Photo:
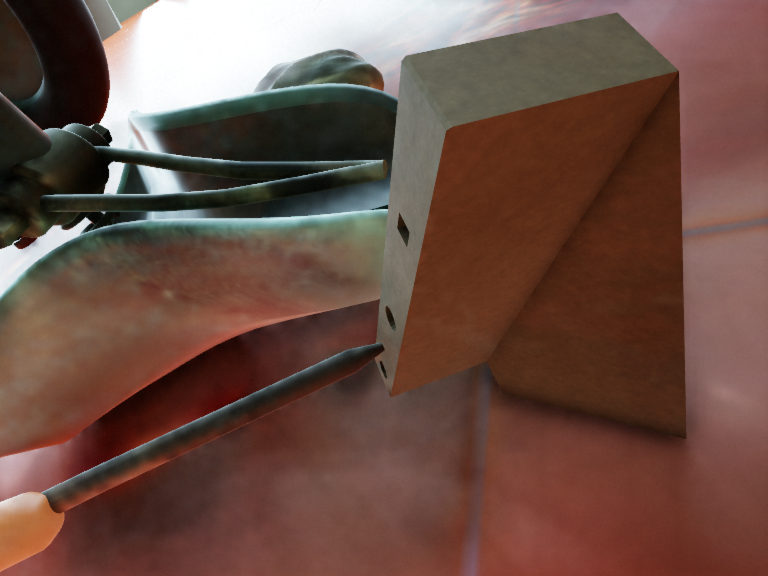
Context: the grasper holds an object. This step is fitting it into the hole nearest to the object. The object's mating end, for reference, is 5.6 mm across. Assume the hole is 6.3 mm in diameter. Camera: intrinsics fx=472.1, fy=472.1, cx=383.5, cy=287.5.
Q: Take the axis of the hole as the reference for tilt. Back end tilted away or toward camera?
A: away
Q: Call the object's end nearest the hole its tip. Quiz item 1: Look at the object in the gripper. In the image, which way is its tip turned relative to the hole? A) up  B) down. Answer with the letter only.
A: A
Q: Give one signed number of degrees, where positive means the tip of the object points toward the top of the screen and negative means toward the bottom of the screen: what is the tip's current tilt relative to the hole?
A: 5
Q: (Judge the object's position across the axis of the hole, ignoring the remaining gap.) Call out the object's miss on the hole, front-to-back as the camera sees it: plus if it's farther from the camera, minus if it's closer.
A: +2.7 mm
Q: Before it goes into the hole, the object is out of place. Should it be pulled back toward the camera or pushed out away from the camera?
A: Pulled back
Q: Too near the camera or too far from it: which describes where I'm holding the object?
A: Too far from it.
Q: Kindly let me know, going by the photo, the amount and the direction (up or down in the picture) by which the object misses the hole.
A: Down, 5.4 mm
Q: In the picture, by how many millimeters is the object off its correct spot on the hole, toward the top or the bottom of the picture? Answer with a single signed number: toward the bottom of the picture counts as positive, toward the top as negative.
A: +5.4 mm
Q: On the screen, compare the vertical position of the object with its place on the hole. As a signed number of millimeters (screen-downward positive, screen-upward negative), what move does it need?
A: -5.4 mm
